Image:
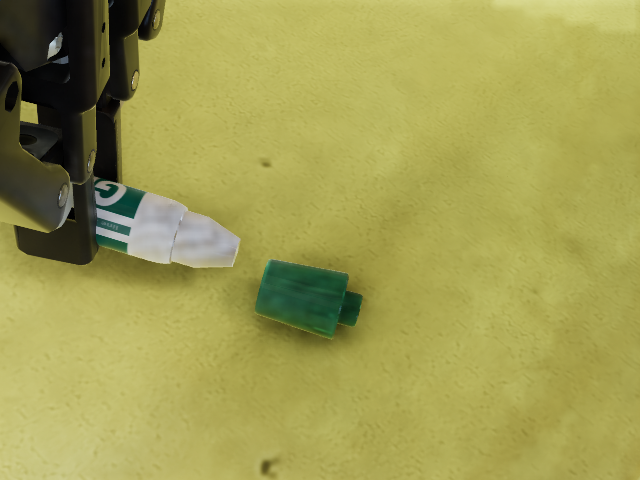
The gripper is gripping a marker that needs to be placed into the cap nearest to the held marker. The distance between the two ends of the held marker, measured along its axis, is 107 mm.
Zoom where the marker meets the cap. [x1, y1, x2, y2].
[70, 160, 310, 400]
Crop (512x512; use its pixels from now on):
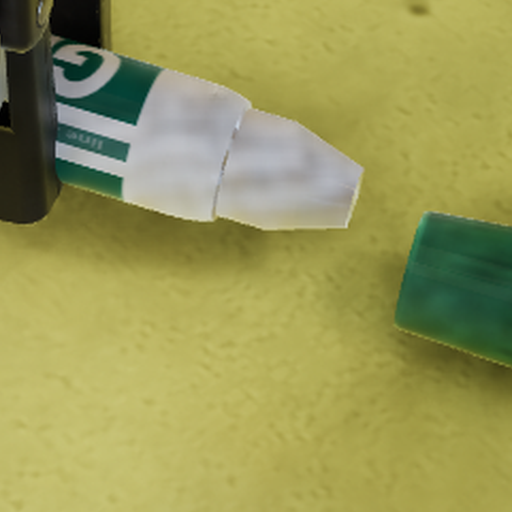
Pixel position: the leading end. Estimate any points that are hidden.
(355, 198)
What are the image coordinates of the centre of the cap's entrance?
(409, 268)
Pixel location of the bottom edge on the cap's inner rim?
(395, 323)
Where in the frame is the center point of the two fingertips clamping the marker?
(4, 133)
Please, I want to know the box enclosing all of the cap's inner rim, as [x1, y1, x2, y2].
[395, 214, 424, 322]
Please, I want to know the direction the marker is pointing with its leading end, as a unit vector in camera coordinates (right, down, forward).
[0.96, 0.29, 0.01]
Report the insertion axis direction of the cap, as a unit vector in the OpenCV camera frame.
[0.97, 0.25, -0.03]
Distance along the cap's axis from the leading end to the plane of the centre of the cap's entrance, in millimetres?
9 mm
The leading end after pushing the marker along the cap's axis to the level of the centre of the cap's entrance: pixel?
(419, 214)
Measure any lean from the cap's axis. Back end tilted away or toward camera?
toward
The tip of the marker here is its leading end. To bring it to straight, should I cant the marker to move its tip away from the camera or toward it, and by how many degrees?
Tip toward the camera, 2°
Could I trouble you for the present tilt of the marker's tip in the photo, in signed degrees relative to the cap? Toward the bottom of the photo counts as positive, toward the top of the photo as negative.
+2°
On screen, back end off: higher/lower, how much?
Higher, 2°
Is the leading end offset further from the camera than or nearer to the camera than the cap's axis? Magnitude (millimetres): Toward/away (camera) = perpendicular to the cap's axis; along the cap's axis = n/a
Unclear from this view: somewhere between 13 mm nearer and 3 mm further. A closer look or another angle would help.
